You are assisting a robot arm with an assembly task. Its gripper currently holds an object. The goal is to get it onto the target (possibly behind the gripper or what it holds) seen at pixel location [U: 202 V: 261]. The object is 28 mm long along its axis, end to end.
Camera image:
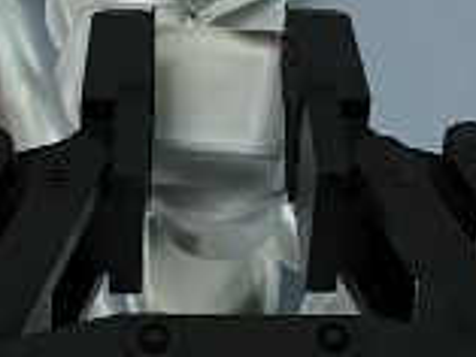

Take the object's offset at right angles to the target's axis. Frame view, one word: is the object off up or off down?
up
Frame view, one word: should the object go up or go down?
down
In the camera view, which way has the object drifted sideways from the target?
To the right
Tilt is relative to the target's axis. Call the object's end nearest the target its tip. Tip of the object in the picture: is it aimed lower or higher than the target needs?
lower
